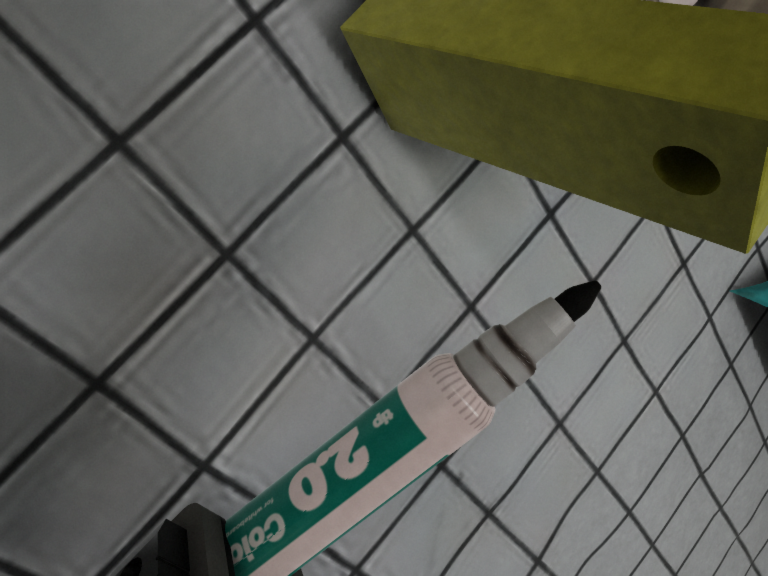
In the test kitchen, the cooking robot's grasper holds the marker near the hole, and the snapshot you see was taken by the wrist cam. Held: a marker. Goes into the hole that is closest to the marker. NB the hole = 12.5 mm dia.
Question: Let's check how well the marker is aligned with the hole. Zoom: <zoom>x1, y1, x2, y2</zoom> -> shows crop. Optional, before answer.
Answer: <zoom>418, 110, 768, 460</zoom>
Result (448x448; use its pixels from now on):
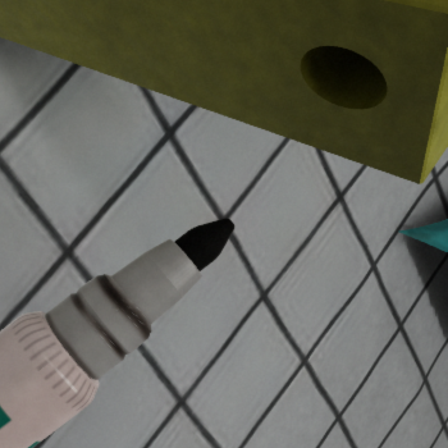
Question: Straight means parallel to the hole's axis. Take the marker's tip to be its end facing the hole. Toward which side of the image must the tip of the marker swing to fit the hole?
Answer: Left
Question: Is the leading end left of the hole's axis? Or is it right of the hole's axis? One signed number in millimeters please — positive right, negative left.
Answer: -0.5
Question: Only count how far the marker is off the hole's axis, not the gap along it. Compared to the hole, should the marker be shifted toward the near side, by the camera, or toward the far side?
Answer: Toward the near side, 2.2 mm.
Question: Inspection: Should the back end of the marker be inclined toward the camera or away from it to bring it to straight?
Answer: The back end should be inclined 16° toward the camera.
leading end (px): (231, 221)
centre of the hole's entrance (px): (342, 78)
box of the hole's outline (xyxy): [300, 46, 387, 109]
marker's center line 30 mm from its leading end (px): (64, 351)
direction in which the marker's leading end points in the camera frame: [0.76, -0.63, -0.14]
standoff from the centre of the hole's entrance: 27.0 mm
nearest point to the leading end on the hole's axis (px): (239, 218)
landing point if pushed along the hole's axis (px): (333, 84)
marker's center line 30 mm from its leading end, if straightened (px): (106, 392)
